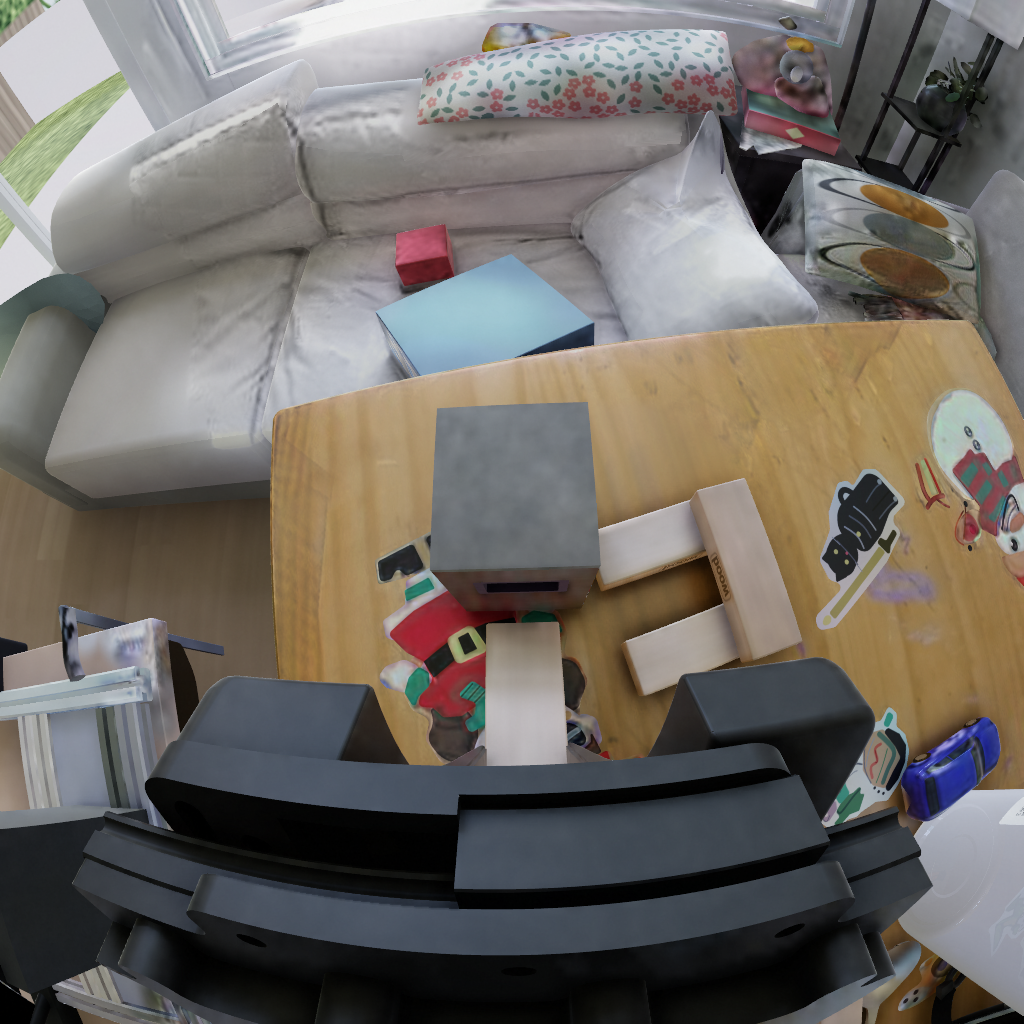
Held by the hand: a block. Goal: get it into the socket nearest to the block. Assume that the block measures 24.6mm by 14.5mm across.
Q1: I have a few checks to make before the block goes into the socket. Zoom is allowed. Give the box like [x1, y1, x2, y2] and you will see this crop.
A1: [340, 530, 650, 840]
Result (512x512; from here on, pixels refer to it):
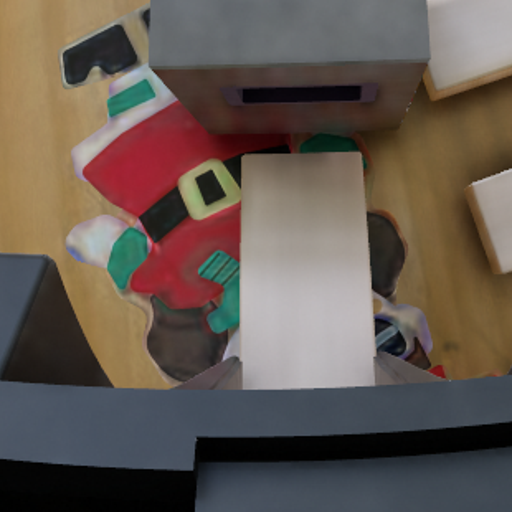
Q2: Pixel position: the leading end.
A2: (301, 169)
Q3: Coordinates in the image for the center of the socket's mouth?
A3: (300, 94)
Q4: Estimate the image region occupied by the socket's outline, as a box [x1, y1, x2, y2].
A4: [235, 85, 362, 103]
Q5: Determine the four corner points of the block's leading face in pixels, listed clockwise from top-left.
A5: (241, 152), (361, 149), (358, 183), (245, 186)
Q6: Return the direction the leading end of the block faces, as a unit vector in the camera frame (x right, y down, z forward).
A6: [-0.02, -0.73, 0.68]
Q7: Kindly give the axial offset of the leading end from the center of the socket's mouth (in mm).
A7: 15.6 mm
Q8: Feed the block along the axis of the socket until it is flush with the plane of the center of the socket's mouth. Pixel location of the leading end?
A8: (300, 97)
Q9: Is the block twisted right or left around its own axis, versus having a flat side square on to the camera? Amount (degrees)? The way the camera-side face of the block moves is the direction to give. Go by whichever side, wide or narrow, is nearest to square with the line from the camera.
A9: Right, 1°
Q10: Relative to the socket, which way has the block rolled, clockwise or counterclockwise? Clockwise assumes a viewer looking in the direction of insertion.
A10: Clockwise
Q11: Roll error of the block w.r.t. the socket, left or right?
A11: Right
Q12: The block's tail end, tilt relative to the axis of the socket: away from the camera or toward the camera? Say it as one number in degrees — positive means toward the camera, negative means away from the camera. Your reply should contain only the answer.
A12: 23
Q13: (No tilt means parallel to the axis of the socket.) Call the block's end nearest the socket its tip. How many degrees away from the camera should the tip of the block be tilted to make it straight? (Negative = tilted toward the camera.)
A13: -23°
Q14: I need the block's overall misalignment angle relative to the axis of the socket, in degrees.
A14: 23°
